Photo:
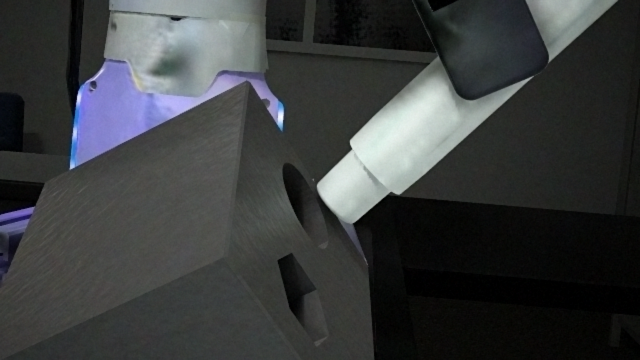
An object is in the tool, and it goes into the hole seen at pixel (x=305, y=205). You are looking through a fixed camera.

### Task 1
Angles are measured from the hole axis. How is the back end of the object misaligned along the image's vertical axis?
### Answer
Tilted up

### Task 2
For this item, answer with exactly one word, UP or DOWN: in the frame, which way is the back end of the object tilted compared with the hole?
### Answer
UP

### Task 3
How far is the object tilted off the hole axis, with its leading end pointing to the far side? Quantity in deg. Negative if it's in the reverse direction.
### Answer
0

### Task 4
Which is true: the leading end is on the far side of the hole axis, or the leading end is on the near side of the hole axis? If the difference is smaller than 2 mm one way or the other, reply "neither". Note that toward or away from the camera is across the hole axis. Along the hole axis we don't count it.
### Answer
Far side

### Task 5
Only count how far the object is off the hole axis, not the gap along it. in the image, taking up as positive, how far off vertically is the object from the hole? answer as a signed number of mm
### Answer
-3 mm

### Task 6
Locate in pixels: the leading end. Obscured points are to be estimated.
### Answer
[333, 205]

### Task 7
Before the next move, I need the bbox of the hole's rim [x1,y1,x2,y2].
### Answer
[282, 162, 328, 248]

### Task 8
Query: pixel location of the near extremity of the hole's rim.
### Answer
[293, 210]

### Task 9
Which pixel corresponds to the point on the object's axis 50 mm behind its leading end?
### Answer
[486, 65]

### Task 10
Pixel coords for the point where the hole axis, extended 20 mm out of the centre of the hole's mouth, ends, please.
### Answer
[382, 169]

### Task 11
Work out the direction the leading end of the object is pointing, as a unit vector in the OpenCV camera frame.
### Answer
[-0.71, 0.66, 0.23]

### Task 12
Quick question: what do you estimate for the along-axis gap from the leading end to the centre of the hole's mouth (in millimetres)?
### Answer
2 mm

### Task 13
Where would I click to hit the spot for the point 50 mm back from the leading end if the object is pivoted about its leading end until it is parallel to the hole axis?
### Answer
[521, 118]

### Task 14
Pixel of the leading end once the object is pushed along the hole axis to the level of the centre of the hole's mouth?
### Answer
[325, 208]
